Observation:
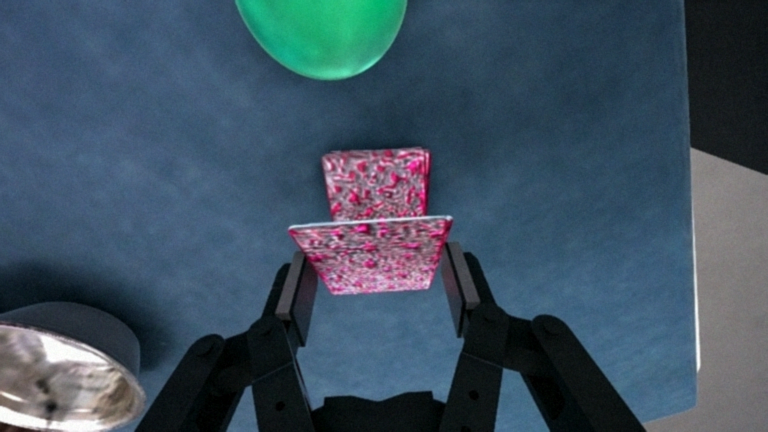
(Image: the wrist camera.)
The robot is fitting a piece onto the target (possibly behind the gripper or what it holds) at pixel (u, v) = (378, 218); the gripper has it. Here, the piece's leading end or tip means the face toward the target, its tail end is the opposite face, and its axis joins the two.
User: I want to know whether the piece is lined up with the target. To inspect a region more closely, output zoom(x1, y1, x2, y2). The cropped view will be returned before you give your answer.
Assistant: zoom(220, 80, 570, 430)
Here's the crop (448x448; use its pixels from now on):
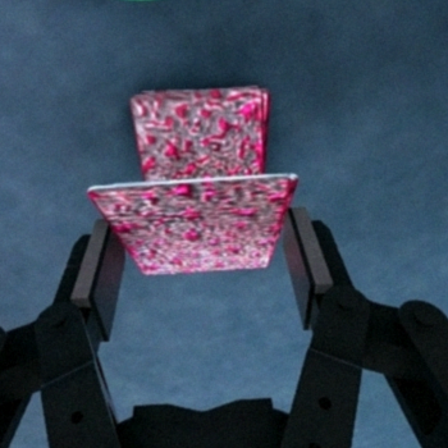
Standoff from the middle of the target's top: 42.6 mm
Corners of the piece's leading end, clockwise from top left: (101, 183), (300, 171), (269, 261), (148, 268)
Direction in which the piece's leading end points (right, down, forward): [-0.05, -0.86, 0.50]
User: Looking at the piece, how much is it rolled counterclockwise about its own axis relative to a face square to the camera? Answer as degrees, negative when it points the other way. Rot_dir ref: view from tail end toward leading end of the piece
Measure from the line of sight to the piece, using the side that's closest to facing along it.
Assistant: 1
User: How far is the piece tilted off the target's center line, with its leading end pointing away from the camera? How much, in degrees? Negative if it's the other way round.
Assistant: -28
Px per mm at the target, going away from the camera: 1.7
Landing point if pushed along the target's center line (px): (203, 176)
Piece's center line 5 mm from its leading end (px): (206, 243)
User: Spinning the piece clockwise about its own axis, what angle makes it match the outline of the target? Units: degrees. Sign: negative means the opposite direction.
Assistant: -1
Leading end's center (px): (206, 231)
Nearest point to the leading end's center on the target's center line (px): (206, 233)
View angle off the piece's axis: 68°
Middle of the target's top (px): (203, 177)
